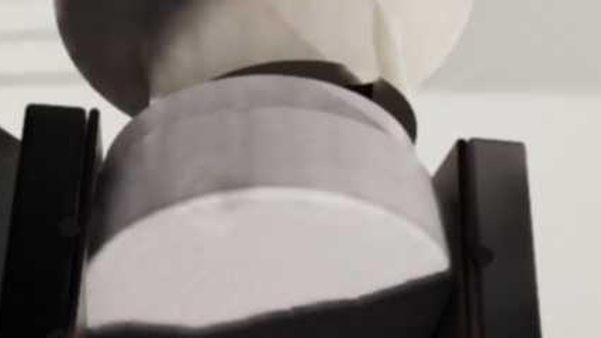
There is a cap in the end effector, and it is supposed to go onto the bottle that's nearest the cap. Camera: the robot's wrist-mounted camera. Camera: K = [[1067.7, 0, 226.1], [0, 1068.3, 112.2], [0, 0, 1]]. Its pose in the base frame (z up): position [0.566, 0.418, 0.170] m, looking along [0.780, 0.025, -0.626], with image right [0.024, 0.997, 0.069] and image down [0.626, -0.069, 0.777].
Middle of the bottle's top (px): [284, 148]
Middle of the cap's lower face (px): [260, 186]
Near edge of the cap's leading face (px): [245, 75]
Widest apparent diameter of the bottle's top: 268 px
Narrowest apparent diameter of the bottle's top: 160 px
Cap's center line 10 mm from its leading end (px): [263, 258]
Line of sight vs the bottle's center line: 54°
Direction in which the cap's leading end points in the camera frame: [-0.01, -0.73, 0.68]
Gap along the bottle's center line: 6.7 mm
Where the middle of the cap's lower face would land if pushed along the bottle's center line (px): [255, 140]

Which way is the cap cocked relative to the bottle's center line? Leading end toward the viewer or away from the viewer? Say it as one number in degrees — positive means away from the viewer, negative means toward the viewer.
4

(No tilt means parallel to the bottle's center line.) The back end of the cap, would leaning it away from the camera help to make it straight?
Yes

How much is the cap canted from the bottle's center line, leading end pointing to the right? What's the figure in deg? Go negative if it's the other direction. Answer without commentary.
3

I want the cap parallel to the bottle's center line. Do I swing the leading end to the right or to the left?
Left

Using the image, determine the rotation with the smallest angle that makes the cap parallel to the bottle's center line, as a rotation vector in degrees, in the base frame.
[-3, 4, 0]

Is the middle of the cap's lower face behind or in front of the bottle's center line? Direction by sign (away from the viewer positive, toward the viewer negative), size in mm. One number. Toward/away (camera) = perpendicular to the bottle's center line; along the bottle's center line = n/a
-2.3

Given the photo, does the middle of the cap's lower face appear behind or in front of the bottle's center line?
In front

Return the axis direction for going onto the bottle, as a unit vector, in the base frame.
[0.00, 0.00, -1.00]

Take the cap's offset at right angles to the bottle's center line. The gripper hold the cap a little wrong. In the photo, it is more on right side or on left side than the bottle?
Left side
